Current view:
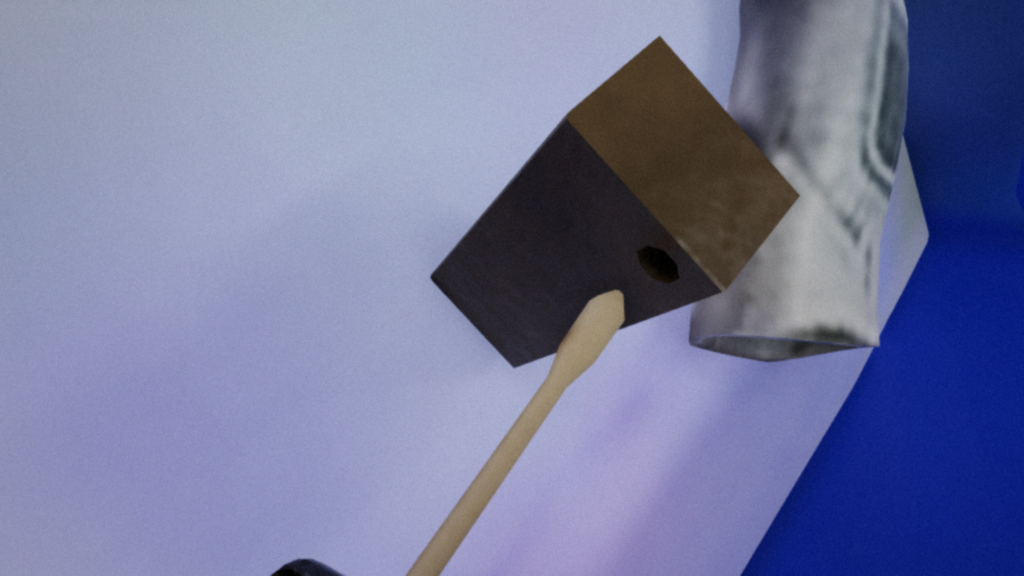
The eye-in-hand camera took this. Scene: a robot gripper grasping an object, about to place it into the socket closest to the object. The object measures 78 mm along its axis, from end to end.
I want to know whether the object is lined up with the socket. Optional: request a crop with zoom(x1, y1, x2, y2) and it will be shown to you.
zoom(440, 180, 730, 470)
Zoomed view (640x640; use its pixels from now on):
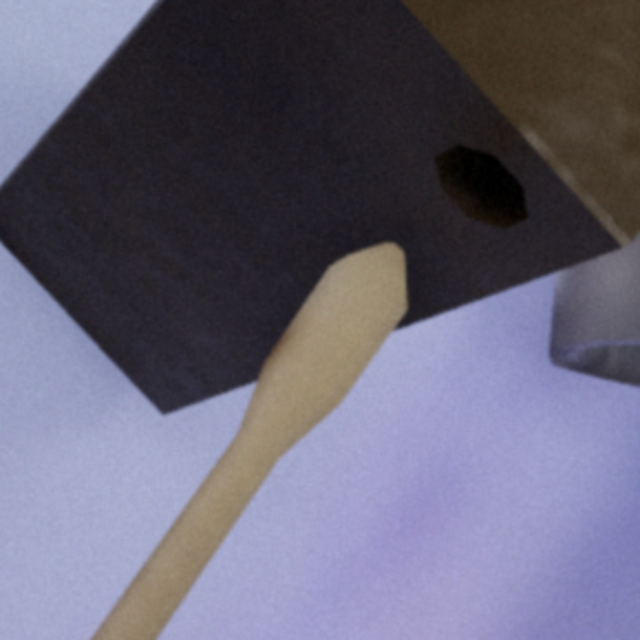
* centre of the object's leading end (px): (392, 253)
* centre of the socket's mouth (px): (480, 187)
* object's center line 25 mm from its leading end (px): (159, 588)
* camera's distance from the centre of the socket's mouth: 7.5 cm
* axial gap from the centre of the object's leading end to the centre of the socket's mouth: 3 mm
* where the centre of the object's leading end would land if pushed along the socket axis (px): (424, 217)
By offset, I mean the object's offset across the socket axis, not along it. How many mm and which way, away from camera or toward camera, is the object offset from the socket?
6 mm away from the camera.
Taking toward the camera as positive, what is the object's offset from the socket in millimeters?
-6 mm
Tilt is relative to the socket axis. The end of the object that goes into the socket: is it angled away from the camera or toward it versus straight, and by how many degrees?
Away from the camera, 10°
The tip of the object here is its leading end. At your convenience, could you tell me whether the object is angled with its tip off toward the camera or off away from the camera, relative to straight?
Away
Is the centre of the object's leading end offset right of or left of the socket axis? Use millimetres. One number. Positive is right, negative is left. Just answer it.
-1
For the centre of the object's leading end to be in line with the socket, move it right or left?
right
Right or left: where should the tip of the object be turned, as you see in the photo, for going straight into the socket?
right
